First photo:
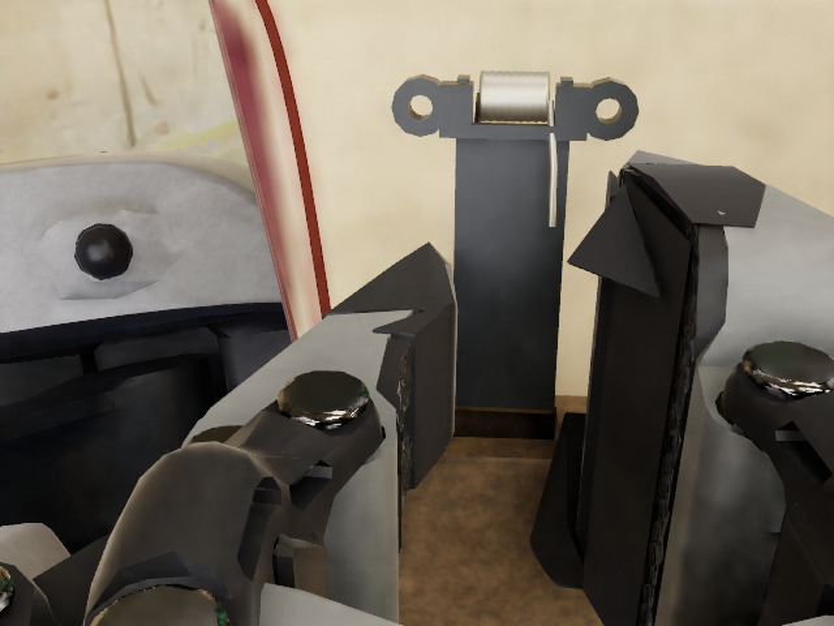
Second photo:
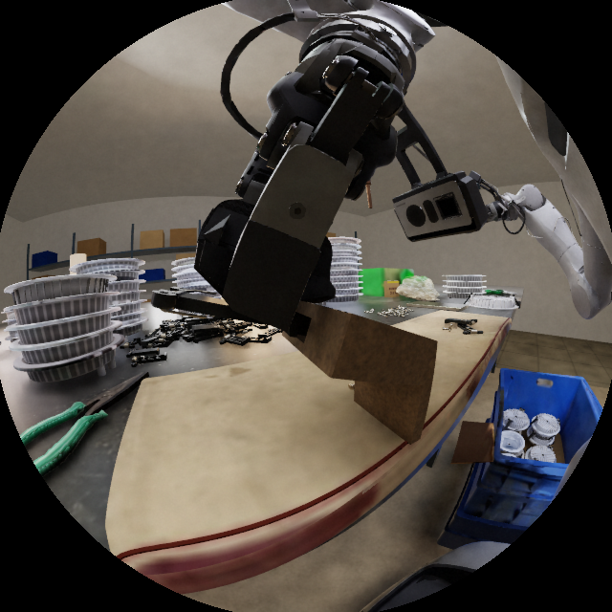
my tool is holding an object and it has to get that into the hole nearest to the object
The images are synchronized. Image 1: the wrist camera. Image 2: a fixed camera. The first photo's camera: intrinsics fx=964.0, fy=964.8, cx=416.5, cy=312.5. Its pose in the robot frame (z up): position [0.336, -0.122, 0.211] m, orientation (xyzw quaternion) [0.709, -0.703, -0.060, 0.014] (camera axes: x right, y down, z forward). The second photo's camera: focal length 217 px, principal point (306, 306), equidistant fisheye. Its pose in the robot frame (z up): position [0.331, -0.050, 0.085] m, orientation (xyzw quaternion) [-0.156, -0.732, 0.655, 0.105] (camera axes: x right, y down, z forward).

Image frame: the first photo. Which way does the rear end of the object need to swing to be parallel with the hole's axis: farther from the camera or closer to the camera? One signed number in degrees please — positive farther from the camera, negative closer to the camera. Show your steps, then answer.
Leading end at (502, 406)
30 mm back along its center line: (509, 210)
If it were straight, that would be at (507, 217)
The difference has a component of 7.3 px farther from the camera
At about 2.63 px/mm, that's 7.3 / 2.63 = 2.8 mm
Its rear end leans asin(2.8 / 30) = 5° that way, so its leading end points closer to the camera
Answer: -5
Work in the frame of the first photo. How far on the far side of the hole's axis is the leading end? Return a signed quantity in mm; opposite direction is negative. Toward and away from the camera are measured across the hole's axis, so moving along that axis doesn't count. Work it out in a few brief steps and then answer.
The first photo: leading end at (502, 406), hole at (500, 421)
The second photo: leading end at (292, 323), hole at (299, 326)
Let g be the gap along the axis, d the offset away from the first photo's camera, and s the offset to the right in the first photo
s ≈ 0.3 mm
In the first photo it looks 2.2 mm out along the axis: 0.84 g + 0.55 d = 2.2
In the second photo it looks -0.2 mm across the axis (down is positive): 0.99 d - 0.12 s = -0.2
Solving: g = 2.7 mm, d = -0.2 mm
Answer: -0.2
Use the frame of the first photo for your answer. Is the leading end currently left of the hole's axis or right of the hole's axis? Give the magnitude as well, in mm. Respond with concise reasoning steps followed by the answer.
Leading end at (502, 406), hole at (500, 421)
Gap along the axis ≈ 2.7 mm
Pushed straight in, it lands at (502, 422)
Its miss has a component of 1.7 px right
Scale that way ≈ 6.69 px/mm
Offset = 1.7 / 6.69 = 0.3 mm
Answer: 0.3 mm right
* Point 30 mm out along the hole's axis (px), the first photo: (505, 235)
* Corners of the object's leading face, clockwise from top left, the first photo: (454, 393), (552, 398), (553, 419), (451, 414)
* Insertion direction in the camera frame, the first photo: [0.02, 0.89, 0.45]
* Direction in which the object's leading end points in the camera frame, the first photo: [0.00, 0.93, 0.37]
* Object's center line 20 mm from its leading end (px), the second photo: (239, 314)
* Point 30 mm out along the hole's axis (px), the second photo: (220, 304)
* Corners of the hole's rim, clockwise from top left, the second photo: (295, 311), (311, 318), (304, 343), (289, 332)
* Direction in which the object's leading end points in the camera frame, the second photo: [0.91, 0.18, 0.37]
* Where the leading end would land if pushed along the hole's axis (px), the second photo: (299, 325)
